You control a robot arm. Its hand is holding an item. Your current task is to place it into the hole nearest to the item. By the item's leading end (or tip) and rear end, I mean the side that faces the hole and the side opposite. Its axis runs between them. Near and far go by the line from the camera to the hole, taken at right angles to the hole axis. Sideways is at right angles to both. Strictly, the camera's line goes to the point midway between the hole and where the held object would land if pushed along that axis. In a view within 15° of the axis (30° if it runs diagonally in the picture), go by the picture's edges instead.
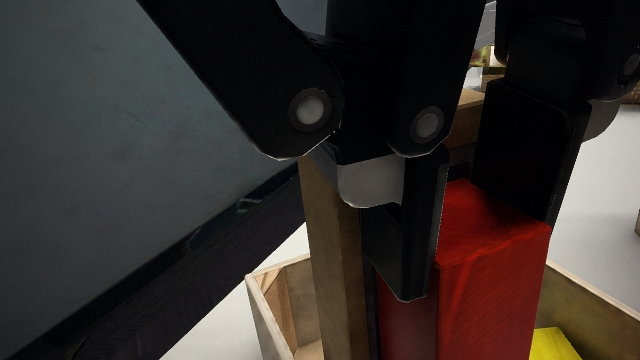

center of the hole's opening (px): [420, 268]
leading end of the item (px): [418, 275]
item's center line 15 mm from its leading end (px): [451, 309]
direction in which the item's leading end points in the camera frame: [-0.36, -0.38, 0.85]
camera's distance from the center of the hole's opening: 12.7 cm
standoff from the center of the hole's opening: 1 mm
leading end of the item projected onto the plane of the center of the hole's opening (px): [417, 274]
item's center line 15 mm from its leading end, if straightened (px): [452, 308]
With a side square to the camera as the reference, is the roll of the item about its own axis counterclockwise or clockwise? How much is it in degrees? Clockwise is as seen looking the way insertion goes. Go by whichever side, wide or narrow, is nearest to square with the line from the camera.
34° clockwise
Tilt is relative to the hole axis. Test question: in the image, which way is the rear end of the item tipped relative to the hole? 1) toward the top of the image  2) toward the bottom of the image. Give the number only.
2
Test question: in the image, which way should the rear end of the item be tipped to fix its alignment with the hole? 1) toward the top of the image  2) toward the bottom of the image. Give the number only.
1
